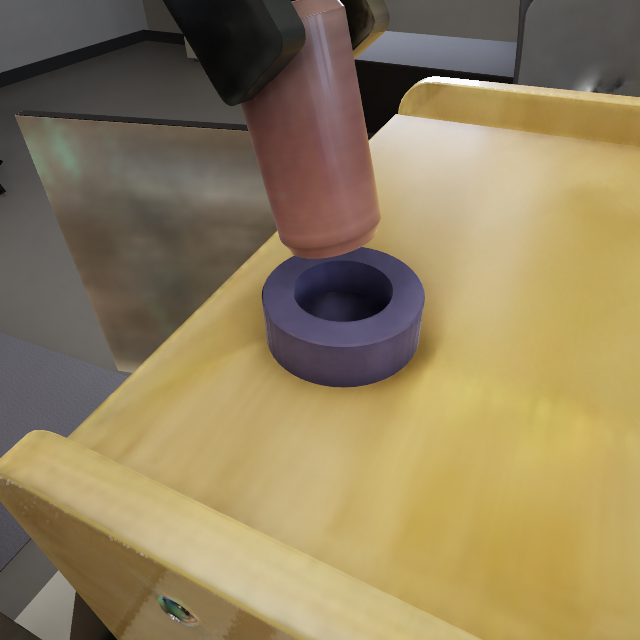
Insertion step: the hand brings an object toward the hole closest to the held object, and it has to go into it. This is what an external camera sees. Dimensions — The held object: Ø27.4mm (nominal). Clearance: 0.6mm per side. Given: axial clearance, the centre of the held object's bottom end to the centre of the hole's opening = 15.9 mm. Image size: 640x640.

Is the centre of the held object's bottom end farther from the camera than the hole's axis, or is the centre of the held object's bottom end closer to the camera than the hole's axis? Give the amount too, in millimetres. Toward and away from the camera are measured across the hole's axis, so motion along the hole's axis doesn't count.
1.3 mm farther
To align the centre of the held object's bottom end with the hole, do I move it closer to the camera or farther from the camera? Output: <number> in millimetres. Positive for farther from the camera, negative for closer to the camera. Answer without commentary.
-1.3
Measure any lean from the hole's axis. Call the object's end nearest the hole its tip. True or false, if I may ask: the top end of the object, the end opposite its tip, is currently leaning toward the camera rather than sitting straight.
False
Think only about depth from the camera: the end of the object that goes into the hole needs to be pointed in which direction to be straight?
Away from the camera
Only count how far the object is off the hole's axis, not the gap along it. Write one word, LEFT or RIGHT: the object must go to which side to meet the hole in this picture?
RIGHT
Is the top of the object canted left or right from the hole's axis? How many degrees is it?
12° left
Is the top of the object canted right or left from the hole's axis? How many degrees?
12° left
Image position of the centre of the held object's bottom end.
(333, 238)
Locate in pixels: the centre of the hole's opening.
(342, 288)
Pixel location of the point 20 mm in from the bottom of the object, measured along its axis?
(315, 164)
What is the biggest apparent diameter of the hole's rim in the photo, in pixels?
100
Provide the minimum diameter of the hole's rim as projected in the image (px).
61
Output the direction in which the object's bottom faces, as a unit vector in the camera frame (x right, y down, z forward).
[0.23, 0.83, 0.50]
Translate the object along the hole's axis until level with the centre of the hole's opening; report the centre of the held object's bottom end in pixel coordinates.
(333, 286)
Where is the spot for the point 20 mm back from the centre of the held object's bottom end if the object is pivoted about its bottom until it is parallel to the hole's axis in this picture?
(332, 167)
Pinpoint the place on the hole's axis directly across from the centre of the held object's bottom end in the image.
(343, 241)
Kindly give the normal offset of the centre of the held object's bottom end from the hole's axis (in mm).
3.0
